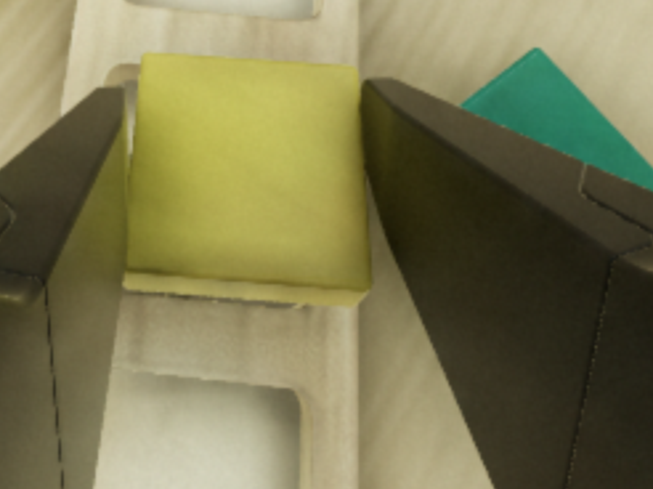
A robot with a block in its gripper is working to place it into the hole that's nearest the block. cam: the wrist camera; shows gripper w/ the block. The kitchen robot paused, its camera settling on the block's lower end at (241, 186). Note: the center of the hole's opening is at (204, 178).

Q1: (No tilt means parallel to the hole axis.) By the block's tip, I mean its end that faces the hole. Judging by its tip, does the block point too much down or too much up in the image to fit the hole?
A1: down
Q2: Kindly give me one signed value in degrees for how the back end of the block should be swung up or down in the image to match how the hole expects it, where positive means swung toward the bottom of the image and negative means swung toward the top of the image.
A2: +11°
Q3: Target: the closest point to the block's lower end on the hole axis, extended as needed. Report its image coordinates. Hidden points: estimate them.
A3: (208, 153)
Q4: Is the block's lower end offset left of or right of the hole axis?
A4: right
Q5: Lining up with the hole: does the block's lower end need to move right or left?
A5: left
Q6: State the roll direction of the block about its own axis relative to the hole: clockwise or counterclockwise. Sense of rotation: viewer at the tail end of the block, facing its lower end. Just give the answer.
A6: counterclockwise
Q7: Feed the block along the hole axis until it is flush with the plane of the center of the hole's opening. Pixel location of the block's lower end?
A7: (232, 206)
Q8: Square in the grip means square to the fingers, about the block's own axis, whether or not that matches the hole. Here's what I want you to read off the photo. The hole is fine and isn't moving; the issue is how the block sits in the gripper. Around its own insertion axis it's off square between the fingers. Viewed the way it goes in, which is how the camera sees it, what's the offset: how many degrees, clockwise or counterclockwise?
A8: 6 degrees clockwise
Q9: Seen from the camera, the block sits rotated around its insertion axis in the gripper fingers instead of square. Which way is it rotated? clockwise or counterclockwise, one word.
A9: clockwise
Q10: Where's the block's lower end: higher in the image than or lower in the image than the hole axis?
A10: lower
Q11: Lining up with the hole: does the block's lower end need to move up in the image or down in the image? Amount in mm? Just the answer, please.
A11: up, 4.7 mm
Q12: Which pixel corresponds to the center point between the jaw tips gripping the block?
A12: (234, 119)
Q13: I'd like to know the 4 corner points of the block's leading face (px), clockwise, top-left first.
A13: (143, 81), (345, 95), (357, 309), (121, 291)
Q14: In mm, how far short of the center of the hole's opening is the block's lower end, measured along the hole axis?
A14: Unclear from nearly end-on: about 20 to 36 mm. A side view would settle it.
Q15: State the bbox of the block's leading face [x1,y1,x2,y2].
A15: [121, 81, 357, 309]
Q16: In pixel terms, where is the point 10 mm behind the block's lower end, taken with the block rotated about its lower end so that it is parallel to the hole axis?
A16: (246, 175)
